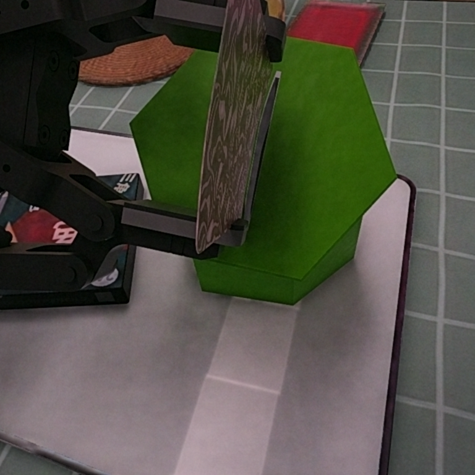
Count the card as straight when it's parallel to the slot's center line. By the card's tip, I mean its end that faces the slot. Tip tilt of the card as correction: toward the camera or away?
As correction, the tip should be tilted 10° toward the camera.
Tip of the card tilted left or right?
Right
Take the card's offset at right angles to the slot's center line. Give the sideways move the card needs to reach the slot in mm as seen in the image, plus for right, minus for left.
+2 mm
